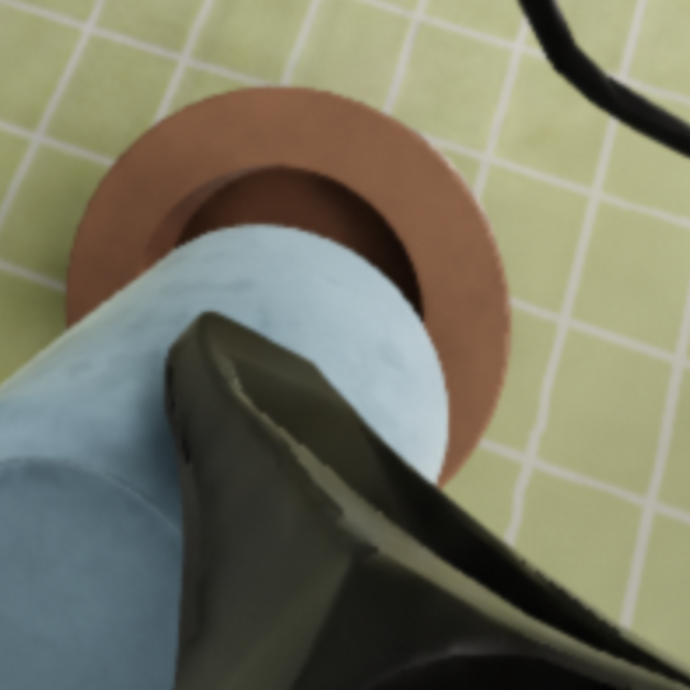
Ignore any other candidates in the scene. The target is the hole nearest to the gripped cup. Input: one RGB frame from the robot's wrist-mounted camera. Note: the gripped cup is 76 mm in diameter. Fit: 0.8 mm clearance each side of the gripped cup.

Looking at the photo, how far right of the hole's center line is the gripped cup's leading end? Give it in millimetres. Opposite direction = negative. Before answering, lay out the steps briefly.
Leading end at (267, 400), hole at (271, 315)
Gap along the axis ≈ 35.7 mm
Pushed straight in, it lands at (302, 360)
Its miss has a component of 30.5 px right
Scale that way ≈ 3.79 px/mm
Offset = 30.5 / 3.79 = 8.0 mm
=> +8.0
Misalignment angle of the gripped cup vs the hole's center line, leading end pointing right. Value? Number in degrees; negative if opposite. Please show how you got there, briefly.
Leading end at (267, 400)
50 mm back along its center line: (171, 513)
If it were straight, that would be at (187, 494)
The difference has a component of 17.0 px left
At about 6.12 px/mm, that's 17.0 / 6.12 = 2.8 mm
Its tail end leans asin(2.8 / 50) = 3° that way, so its leading end points right
=> +3
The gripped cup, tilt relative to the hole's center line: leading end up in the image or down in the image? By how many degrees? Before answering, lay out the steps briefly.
Leading end at (267, 400)
50 mm back along its center line: (171, 513)
If it were straight, that would be at (187, 494)
The difference has a component of 21.3 px down in the image
At about 6.42 px/mm, that's 21.3 / 6.42 = 3.3 mm
Its tail end leans asin(3.3 / 50) = 4° that way, so its leading end points up in the image
=> Up, 4 deg
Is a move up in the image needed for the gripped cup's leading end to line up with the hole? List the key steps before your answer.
Leading end at (267, 400), hole at (271, 315)
Gap along the axis ≈ 35.7 mm
Pushed straight in, it lands at (302, 360)
Its miss has a component of 43.4 px down in the image
Scale that way ≈ 3.87 px/mm
Offset = 43.4 / 3.87 = 11.2 mm
=> Yes
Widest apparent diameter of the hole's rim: 302 px
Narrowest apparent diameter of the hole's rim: 285 px
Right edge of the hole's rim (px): (424, 323)
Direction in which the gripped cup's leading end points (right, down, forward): [0.31, -0.08, 0.95]
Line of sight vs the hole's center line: 18 deg
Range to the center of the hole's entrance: 21.3 cm
